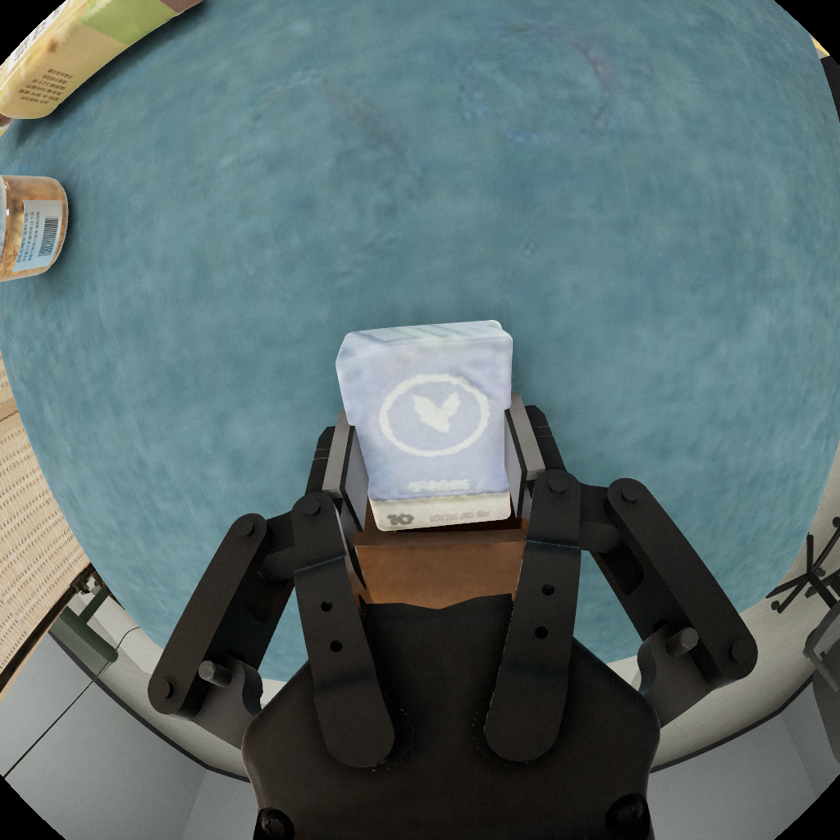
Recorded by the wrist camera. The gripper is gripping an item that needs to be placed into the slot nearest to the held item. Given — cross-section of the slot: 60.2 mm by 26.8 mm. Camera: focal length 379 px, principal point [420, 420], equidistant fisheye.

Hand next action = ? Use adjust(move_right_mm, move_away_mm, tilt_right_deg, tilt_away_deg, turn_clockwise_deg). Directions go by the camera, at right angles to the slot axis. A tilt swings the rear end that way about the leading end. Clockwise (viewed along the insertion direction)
adjust(7.6, 3.4, 3, 9, 2)

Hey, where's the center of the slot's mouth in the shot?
[459, 512]

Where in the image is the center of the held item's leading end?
[441, 510]

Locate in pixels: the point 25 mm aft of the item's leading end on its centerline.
[435, 462]

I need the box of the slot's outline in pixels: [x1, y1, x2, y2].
[391, 492, 532, 532]

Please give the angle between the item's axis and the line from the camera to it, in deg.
45

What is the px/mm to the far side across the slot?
1.4

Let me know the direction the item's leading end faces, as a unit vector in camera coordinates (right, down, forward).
[0.12, 0.85, 0.51]

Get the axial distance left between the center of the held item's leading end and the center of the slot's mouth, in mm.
4

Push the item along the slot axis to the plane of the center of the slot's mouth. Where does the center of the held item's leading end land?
[441, 517]
